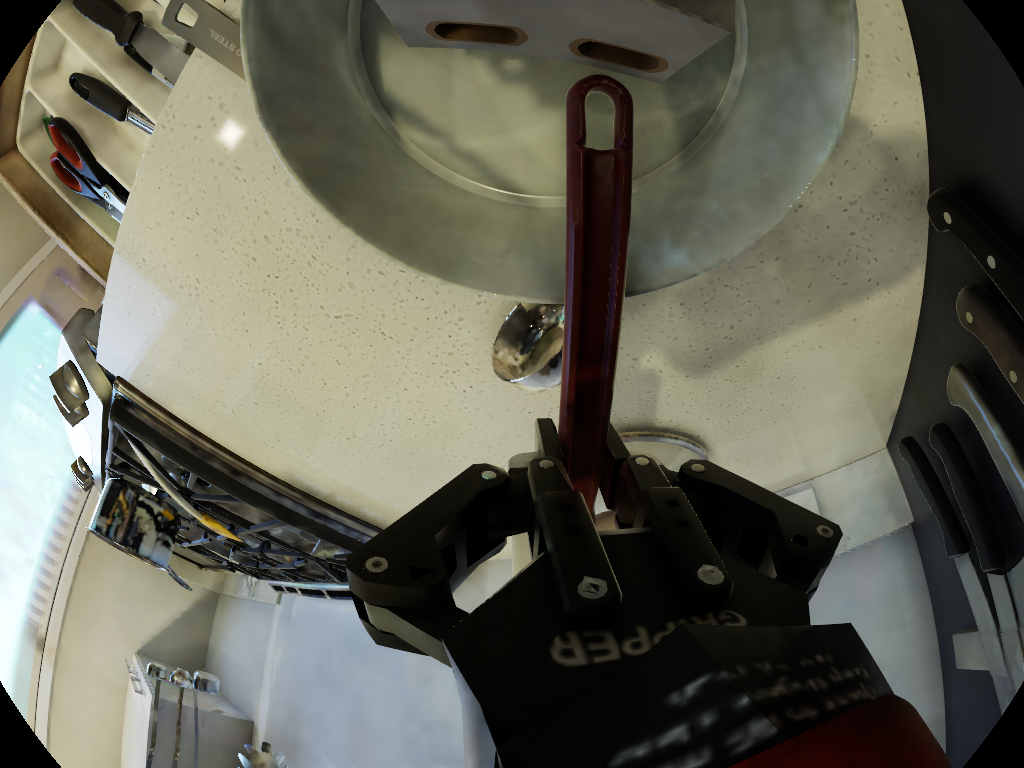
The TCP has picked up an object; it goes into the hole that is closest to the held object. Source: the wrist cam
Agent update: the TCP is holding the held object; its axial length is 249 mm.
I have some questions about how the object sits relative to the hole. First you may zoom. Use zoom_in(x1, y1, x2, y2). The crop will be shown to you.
zoom_in(510, 0, 820, 310)
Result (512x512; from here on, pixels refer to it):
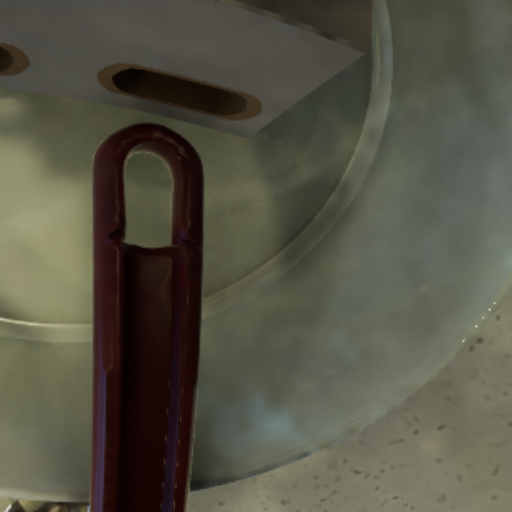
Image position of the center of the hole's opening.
(180, 92)
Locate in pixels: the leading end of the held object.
(148, 124)
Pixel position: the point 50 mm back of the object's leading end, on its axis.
(144, 385)
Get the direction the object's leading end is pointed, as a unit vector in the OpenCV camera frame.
[0.00, -0.90, -0.43]
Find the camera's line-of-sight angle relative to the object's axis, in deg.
72°
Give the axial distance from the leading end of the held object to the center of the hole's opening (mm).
3.0 mm
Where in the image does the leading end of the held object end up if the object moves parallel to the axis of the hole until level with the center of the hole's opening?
(150, 110)
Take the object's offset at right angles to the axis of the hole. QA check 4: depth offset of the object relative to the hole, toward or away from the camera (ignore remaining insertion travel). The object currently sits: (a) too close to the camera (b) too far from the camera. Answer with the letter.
b
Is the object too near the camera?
No
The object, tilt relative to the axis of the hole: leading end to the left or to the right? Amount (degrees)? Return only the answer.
Left, 8°
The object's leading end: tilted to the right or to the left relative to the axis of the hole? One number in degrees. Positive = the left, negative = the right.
8
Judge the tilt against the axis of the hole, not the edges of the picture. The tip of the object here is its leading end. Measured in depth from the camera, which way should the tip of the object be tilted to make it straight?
Away from the camera
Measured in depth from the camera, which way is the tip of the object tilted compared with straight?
Toward the camera
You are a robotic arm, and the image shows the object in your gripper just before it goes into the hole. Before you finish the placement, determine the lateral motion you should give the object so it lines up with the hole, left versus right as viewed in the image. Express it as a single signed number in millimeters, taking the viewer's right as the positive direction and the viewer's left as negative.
+4.7 mm
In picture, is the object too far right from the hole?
No
